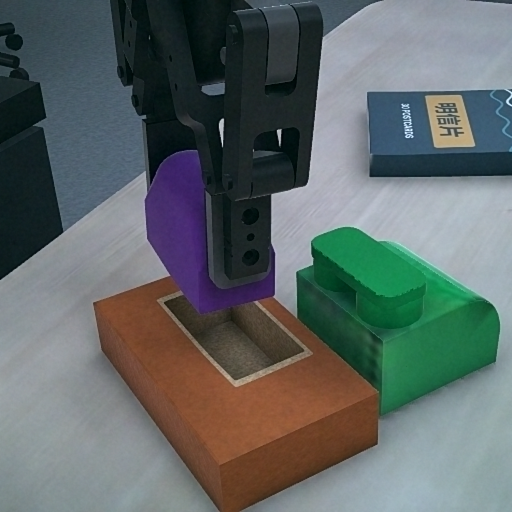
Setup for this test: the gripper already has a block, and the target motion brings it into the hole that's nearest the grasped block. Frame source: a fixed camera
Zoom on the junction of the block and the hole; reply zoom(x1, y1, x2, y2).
zoom(40, 170, 350, 480)
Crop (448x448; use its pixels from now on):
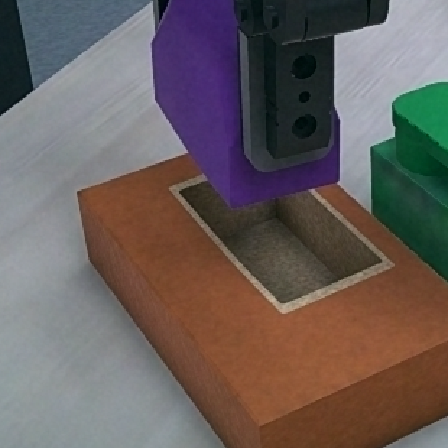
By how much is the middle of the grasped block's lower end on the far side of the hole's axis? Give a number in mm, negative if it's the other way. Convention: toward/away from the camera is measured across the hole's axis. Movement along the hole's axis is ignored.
-3
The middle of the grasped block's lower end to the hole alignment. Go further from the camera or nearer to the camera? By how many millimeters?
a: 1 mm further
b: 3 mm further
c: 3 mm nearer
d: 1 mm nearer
b
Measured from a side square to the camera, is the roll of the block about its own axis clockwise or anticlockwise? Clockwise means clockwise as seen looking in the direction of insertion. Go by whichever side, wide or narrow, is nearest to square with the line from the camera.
anticlockwise
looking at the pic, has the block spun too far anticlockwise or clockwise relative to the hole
clockwise
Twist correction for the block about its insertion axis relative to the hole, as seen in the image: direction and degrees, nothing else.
counterclockwise 6°
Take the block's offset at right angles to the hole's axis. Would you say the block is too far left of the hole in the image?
Yes
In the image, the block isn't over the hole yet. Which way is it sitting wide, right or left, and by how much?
Left, 7 mm
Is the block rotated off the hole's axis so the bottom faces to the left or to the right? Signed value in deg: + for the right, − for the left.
-4
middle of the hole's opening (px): x=275, y=224
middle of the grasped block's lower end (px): x=240, y=141
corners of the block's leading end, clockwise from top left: x=151, y=100, x=252, y=81, x=340, y=186, x=227, y=213
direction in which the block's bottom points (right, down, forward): [-0.01, 0.86, 0.51]
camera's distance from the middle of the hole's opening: 37.2 cm
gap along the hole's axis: 32 mm
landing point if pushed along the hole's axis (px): x=250, y=233
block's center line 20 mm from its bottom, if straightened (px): x=234, y=78
